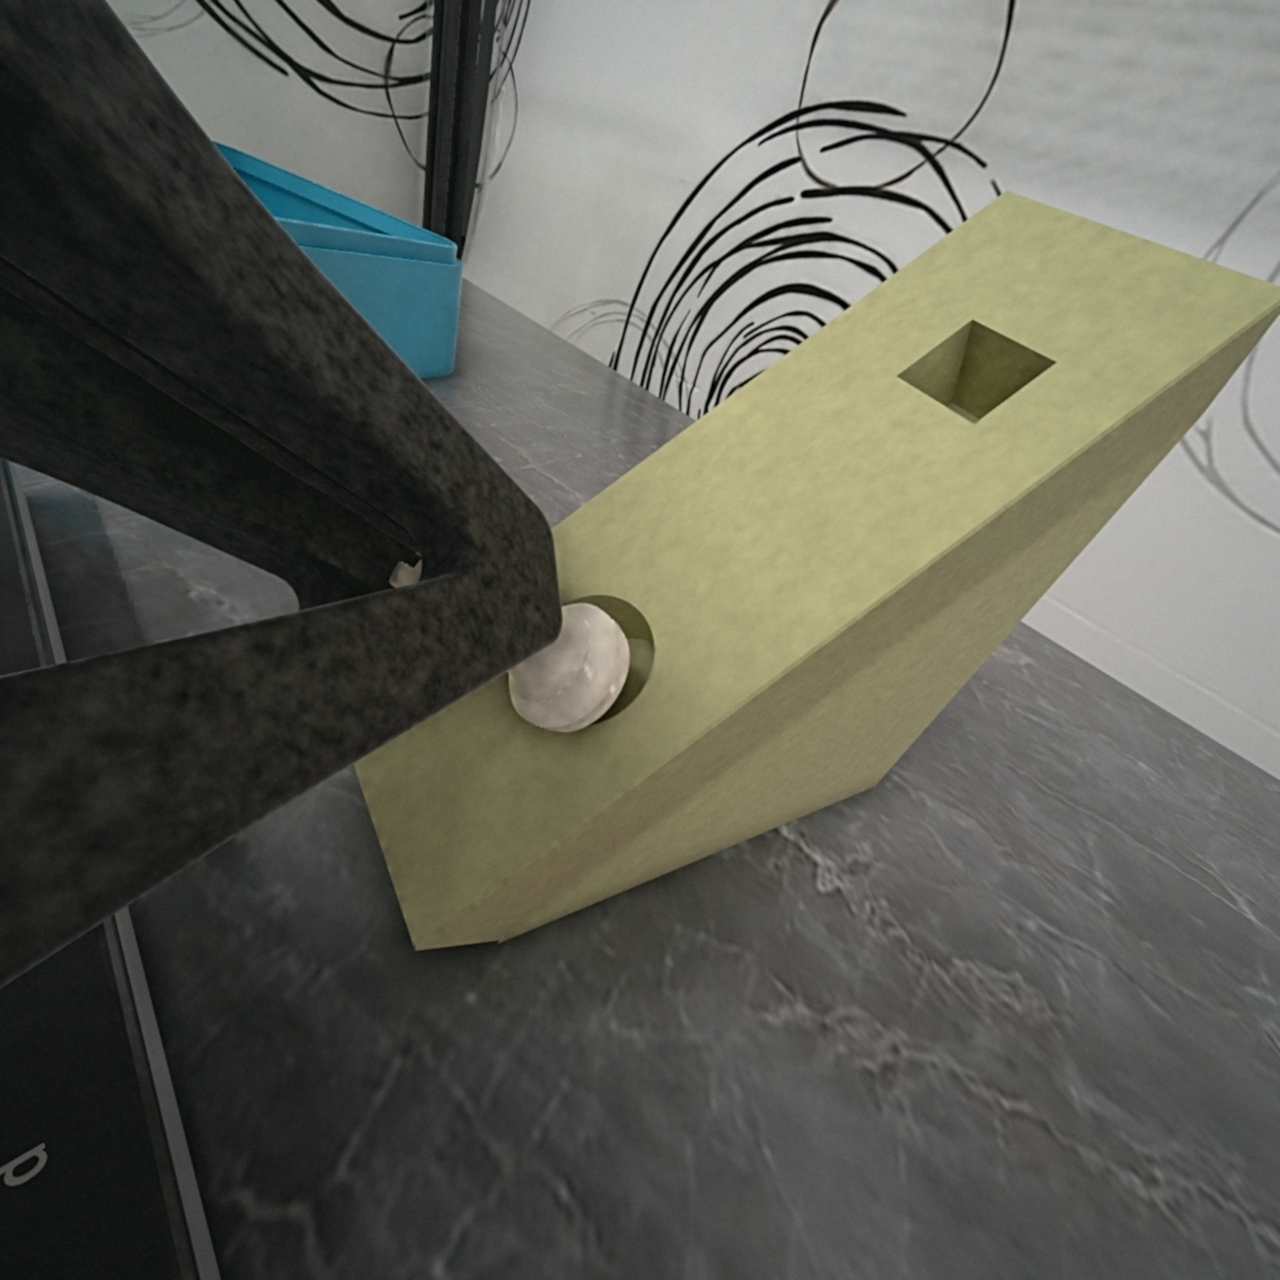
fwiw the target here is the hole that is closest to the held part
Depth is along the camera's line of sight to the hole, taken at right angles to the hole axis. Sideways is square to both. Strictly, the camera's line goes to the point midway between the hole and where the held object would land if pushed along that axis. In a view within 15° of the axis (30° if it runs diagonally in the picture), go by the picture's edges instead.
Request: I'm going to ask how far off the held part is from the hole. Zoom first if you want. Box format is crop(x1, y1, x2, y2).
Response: crop(380, 490, 750, 860)
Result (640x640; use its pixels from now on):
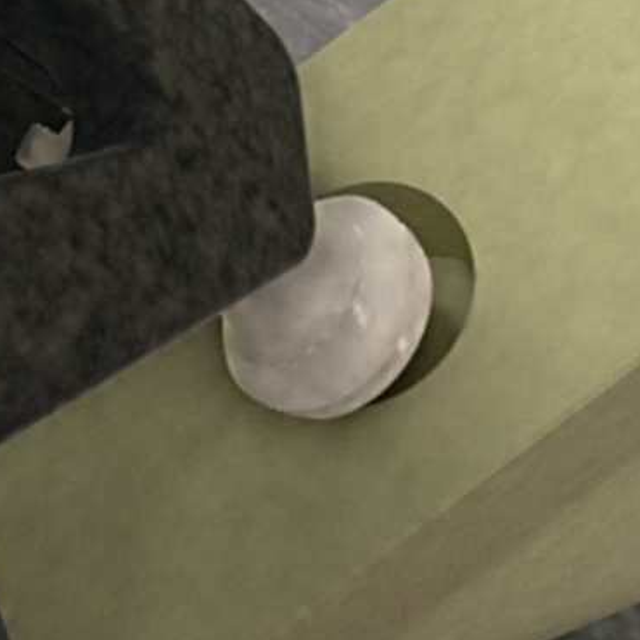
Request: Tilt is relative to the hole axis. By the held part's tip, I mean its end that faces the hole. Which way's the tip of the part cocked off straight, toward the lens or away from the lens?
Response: Toward
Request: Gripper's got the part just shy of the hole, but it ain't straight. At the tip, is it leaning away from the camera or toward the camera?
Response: Toward
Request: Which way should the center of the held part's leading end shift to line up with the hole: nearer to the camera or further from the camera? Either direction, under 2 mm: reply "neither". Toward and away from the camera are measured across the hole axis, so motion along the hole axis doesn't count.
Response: further
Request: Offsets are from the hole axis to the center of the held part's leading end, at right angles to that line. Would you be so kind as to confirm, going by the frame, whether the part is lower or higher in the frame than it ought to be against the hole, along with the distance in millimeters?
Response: Lower, 2 mm
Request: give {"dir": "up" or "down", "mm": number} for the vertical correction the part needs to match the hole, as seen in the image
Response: {"dir": "up", "mm": 2}
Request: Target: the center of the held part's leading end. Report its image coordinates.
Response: (346, 319)
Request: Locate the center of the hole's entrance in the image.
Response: (357, 289)
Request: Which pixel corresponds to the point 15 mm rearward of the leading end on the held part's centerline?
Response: (217, 235)
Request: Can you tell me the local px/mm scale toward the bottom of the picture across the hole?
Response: 11.6
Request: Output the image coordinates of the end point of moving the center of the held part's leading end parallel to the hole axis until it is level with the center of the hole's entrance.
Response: (357, 329)
